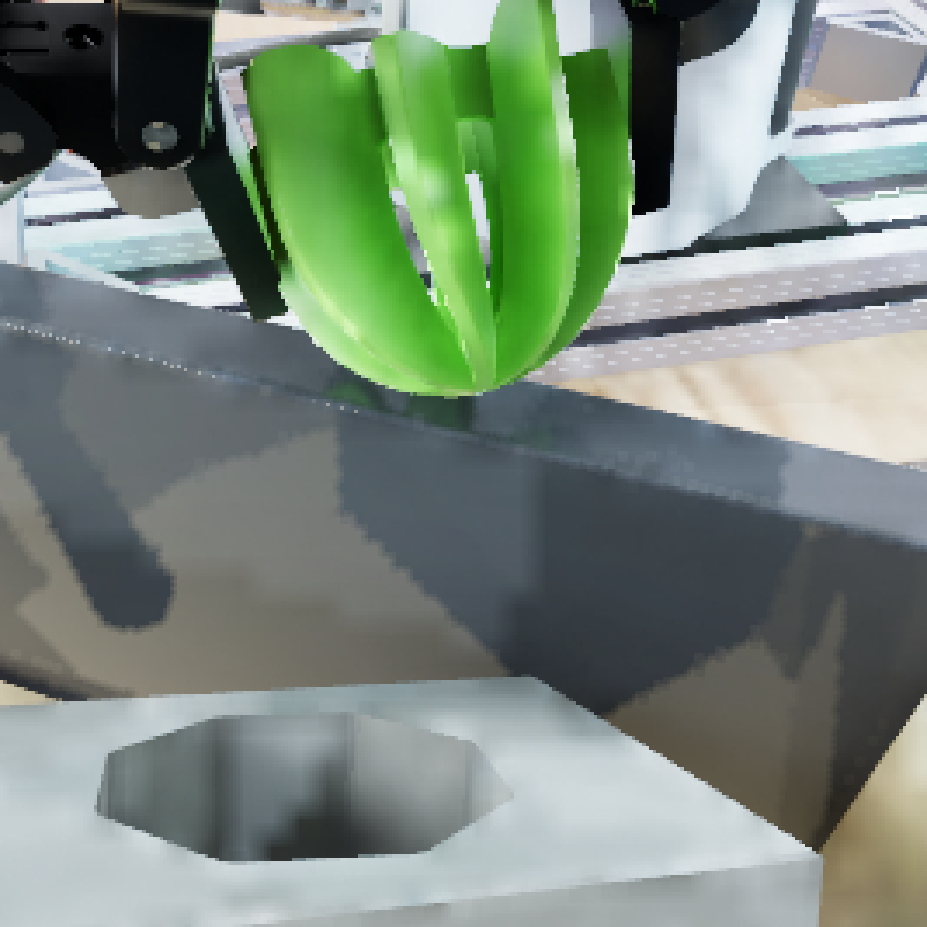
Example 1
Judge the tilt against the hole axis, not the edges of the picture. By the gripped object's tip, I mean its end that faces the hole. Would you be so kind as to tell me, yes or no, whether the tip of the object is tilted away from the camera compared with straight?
No
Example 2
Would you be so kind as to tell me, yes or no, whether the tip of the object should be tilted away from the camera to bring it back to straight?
Yes
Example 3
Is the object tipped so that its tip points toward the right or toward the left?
Its tip points toward the right.
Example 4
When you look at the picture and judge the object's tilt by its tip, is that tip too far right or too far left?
The tip is too far right.
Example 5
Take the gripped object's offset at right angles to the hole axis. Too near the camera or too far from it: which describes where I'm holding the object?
Too far from it.
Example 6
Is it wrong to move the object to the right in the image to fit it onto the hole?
Yes
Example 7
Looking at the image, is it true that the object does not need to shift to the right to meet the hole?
Yes
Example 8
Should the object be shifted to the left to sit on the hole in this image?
Yes
